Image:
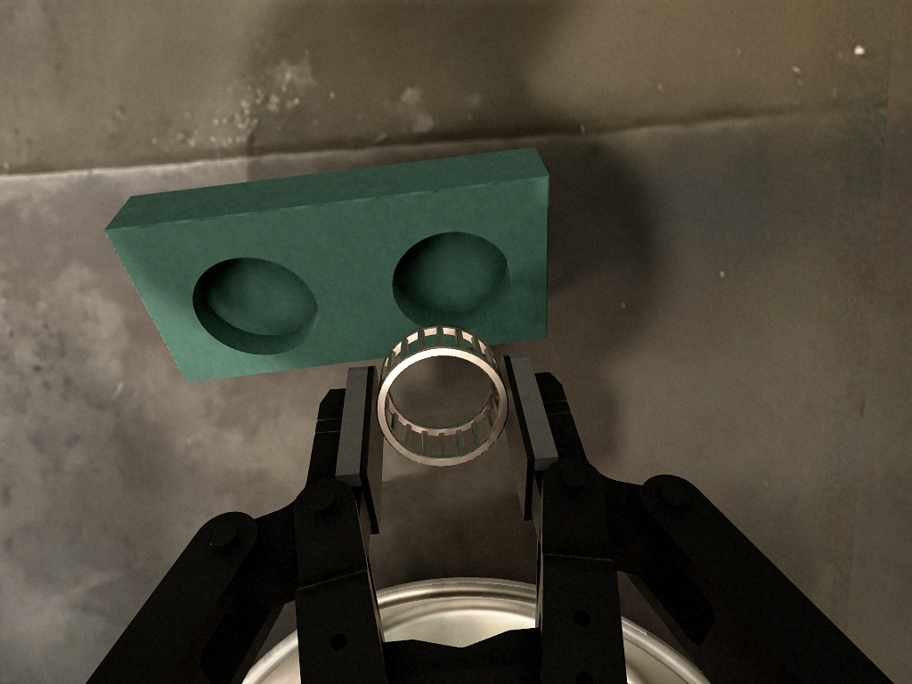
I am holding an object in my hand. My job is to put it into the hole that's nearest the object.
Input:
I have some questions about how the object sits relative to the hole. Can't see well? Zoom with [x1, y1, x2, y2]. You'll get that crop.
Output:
[310, 200, 620, 510]
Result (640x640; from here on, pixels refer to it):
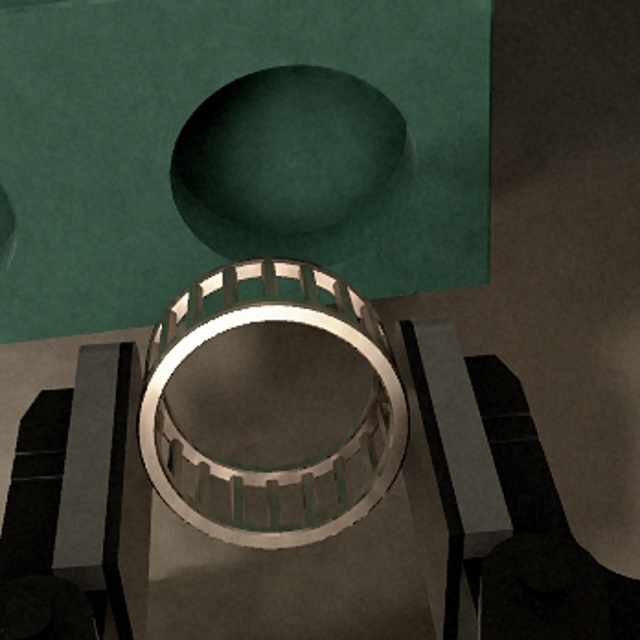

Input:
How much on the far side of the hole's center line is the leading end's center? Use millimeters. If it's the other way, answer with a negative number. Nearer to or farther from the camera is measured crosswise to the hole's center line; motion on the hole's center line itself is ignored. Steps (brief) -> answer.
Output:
Leading end at (269, 371), hole at (294, 175)
Gap along the axis ≈ 36.0 mm
Pushed straight in, it lands at (255, 216)
Its miss has a component of 36.1 px to the far side
Scale that way ≈ 5.24 px/mm
Offset = 36.1 / 5.24 = 6.9 mm
Answer: 6.9

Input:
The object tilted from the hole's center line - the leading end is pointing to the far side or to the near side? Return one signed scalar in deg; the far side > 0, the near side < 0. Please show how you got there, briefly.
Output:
Leading end at (269, 371)
10 mm back along its center line: (272, 403)
If it were straight, that would be at (274, 424)
The difference has a component of 18.3 px to the near side
At about 5.5 px/mm, that's 18.3 / 5.5 = 3.3 mm
Its back end leans asin(3.3 / 10) = 19° that way, so its leading end points to the far side
Answer: 19

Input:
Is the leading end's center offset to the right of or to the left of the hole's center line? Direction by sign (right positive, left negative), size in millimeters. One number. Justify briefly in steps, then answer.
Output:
Leading end at (269, 371), hole at (294, 175)
Gap along the axis ≈ 36.0 mm
Pushed straight in, it lands at (255, 216)
Its miss has a component of 43.5 px left
Scale that way ≈ 6.38 px/mm
Offset = 43.5 / 6.38 = 6.8 mm
Answer: -6.8
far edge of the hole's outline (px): (304, 271)
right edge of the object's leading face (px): (391, 357)
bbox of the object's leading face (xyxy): [145, 254, 391, 480]
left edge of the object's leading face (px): (146, 386)
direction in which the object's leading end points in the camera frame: [-0.06, -0.34, 0.94]
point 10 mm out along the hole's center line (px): (299, 213)
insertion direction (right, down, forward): [-0.08, -0.63, 0.77]
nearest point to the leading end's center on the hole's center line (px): (315, 328)
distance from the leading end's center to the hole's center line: 9.7 mm
